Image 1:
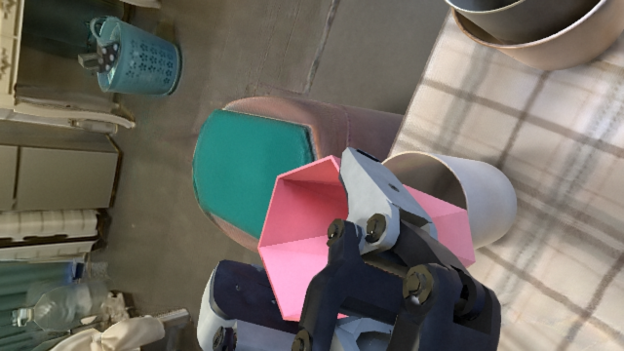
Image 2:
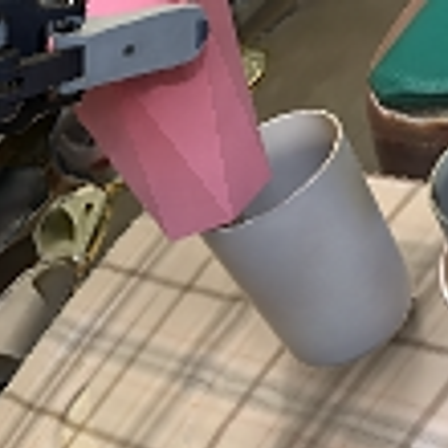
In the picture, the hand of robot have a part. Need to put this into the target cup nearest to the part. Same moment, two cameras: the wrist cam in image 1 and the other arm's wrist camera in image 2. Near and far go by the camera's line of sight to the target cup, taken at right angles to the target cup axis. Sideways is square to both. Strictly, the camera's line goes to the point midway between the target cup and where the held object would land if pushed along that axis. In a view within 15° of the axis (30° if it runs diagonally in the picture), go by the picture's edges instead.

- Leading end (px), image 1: [431, 240]
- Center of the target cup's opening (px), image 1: [410, 209]
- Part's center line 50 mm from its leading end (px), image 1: [377, 240]
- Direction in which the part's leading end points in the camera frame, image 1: [0.75, 0.12, 0.65]
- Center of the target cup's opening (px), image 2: [261, 168]
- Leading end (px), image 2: [210, 196]
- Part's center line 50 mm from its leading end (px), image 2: [168, 101]
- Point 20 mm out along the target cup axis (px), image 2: [241, 134]
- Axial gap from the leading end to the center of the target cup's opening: 4.8 mm
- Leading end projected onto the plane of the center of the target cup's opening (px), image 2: [216, 204]
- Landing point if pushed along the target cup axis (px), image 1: [435, 239]
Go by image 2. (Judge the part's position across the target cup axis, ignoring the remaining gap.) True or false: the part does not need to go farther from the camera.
False
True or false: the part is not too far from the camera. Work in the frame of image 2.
True
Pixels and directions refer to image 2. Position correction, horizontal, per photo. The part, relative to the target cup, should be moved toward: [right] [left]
Right
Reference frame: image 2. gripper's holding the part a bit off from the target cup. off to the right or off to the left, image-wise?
to the left
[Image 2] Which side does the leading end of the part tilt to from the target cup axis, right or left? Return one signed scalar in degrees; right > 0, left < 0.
-7
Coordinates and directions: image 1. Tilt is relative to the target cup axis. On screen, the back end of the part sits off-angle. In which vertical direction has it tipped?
Up
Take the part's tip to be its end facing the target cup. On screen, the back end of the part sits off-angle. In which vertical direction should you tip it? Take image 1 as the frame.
Down
